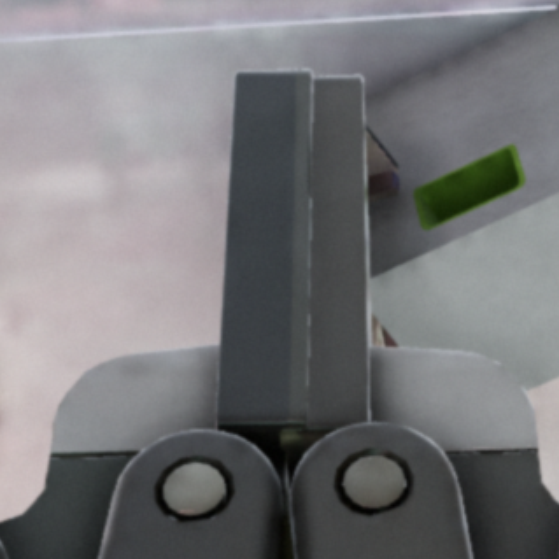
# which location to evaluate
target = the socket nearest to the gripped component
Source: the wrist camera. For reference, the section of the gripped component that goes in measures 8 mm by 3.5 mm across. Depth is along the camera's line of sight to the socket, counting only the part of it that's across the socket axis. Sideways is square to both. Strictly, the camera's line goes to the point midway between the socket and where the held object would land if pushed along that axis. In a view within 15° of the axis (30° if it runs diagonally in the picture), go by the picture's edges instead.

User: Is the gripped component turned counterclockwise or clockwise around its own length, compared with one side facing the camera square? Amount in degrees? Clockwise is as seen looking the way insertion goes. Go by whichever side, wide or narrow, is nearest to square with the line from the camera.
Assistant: Clockwise, 32°

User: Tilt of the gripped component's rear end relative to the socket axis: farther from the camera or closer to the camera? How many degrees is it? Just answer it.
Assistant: Closer, 8°

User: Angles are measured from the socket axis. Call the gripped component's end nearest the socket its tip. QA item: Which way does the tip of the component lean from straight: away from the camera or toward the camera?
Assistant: The tip leans 8° away from the camera.

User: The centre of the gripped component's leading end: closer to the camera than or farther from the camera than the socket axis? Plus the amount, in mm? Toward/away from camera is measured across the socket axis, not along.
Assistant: Farther, 6.4 mm

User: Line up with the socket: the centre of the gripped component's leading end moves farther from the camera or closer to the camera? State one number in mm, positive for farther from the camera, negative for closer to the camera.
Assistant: -6.4

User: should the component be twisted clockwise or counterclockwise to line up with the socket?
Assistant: counterclockwise

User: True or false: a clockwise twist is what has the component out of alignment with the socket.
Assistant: True

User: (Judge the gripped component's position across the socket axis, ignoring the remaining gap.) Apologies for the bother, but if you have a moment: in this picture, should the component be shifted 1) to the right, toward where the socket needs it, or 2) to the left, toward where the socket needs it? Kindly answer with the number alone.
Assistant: 1
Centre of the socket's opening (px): (468, 187)
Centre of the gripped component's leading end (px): (362, 189)
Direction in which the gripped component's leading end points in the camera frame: [0.41, 0.52, 0.75]
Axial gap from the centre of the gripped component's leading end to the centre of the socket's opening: 1.8 mm
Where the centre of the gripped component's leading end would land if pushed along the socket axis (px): (370, 200)
